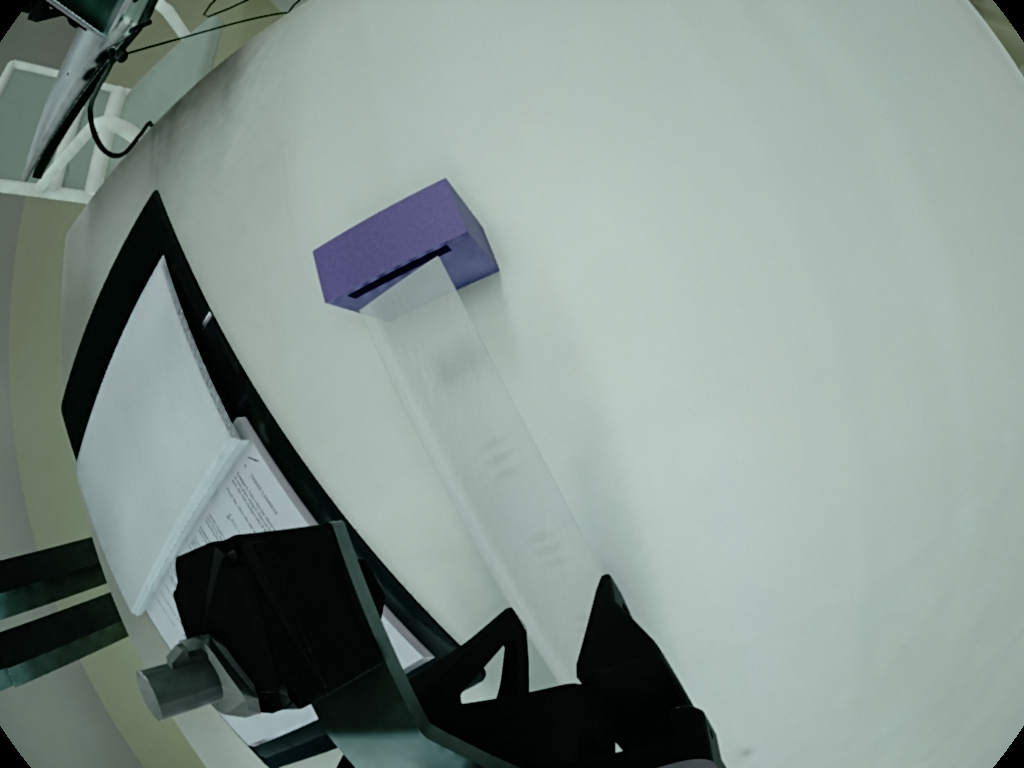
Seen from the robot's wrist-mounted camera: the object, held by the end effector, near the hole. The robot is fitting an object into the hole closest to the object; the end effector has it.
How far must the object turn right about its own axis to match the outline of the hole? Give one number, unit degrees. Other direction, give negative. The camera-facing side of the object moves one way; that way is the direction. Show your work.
Across its leading end, its midline runs from (360, 310) to (438, 256)
Matched to the hole, that would run from (358, 310) to (439, 257)
So it's rolled about 4° left
Final answer: 4

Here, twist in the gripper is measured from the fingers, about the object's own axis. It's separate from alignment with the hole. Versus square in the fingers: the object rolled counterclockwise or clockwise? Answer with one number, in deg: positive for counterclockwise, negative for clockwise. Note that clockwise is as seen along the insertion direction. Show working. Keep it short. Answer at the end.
Across its leading end, its midline runs from (360, 310) to (438, 256)
Square in the fingers, that would run from (360, 310) to (438, 256)
So it's rolled about 0°
Final answer: 0

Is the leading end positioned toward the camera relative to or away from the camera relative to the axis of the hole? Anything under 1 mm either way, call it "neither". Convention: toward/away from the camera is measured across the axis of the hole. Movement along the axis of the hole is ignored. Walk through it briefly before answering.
Leading end at (397, 284), hole at (397, 272)
Gap along the axis ≈ 2.5 mm
Pushed straight in, it lands at (395, 279)
Its miss has a component of 5.5 px away from the camera
Scale that way ≈ 0.91 px/mm
Offset = 5.5 / 0.91 = 6.0 mm
Final answer: Away

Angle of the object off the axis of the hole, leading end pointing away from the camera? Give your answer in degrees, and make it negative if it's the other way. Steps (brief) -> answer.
If it were straight, the object would be seen about 68° from end-on
It's seen about 67° from end-on
Its rear end leans 68 - 67 = 1° toward the camera, so its leading end points away from the camera
Final answer: 1

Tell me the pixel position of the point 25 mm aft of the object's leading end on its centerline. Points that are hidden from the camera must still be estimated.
(421, 334)

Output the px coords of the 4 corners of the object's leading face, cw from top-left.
(359, 310), (437, 256), (439, 257), (361, 311)

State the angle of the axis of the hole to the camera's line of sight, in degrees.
67

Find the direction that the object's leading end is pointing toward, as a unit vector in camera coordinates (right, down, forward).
[-0.46, -0.89, 0.07]
